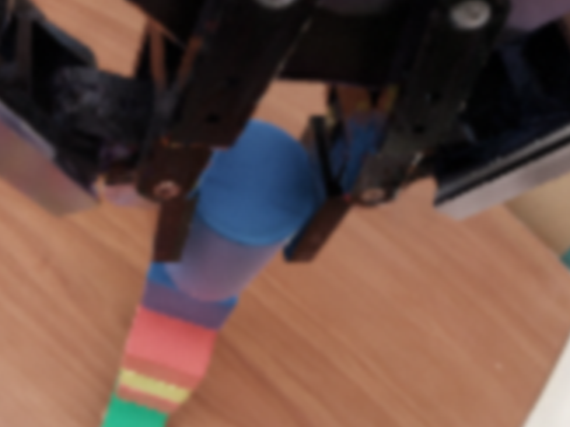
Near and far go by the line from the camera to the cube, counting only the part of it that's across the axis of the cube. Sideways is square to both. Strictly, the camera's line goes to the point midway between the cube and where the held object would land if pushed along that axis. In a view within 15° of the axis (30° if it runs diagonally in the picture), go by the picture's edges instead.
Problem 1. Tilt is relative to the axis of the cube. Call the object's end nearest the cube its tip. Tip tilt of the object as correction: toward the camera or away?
As correction, the tip should be tilted 7° toward the camera.

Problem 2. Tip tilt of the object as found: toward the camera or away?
As found, the tip is tilted 7° away from the camera.

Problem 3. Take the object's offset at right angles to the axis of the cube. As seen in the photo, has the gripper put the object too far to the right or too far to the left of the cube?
It has put it too far to the right.

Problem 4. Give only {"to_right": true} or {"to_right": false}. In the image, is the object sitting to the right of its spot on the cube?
{"to_right": true}

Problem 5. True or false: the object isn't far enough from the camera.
True
